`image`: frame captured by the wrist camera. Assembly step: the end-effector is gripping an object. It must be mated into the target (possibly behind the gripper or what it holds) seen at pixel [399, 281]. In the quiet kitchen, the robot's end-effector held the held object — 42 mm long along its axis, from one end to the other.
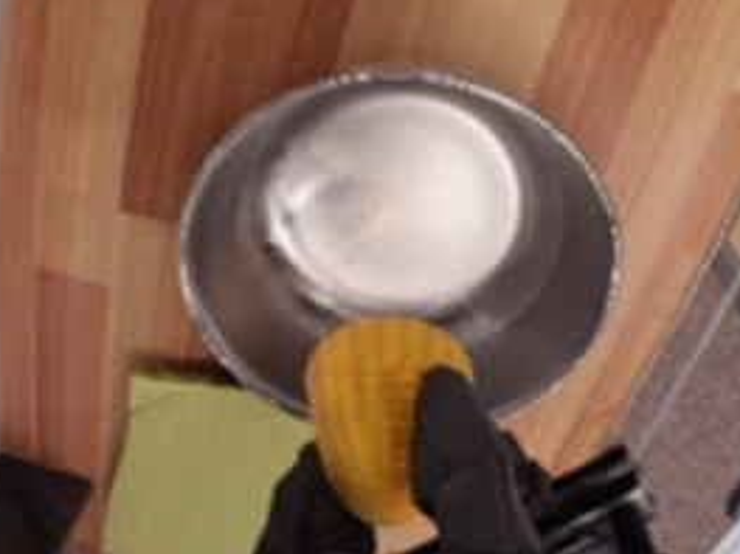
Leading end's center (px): (388, 383)
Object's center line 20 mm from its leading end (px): (389, 442)
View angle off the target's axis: 31°
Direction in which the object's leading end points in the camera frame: [-0.02, -0.57, 0.82]
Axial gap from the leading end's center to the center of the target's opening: 28 mm
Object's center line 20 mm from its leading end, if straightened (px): (386, 439)
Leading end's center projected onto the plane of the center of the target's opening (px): (391, 320)
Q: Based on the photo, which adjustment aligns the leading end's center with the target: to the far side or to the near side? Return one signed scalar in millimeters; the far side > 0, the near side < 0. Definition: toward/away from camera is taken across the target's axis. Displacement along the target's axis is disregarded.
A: -12
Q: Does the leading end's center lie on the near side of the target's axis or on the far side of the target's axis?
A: Far side
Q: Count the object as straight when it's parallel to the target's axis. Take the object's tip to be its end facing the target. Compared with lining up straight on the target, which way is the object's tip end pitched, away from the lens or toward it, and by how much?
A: Toward the lens, 3°
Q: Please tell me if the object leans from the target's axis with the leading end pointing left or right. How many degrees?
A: 1° left
